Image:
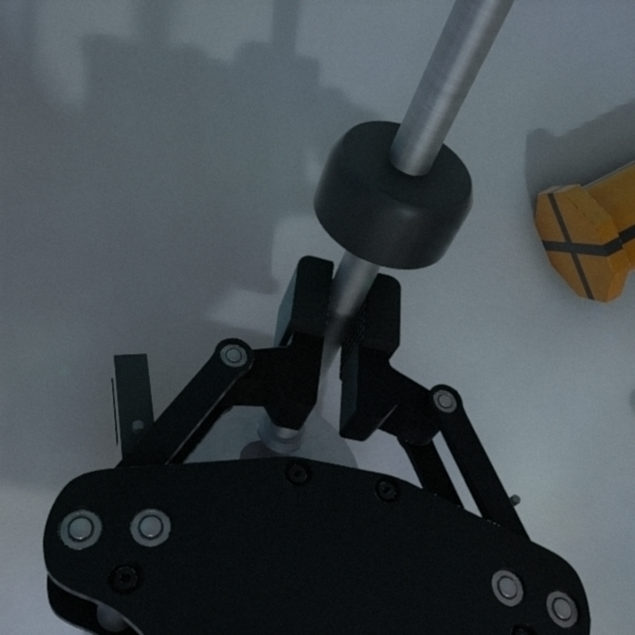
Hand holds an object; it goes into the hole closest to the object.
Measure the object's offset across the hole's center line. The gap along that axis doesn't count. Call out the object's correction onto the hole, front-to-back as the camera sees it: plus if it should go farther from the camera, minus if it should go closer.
-0.8 mm
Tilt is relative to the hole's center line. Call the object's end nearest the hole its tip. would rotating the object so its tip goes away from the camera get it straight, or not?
no
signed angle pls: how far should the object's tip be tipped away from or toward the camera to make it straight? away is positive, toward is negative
-9°
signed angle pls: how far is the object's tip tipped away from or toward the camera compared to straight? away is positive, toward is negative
+9°
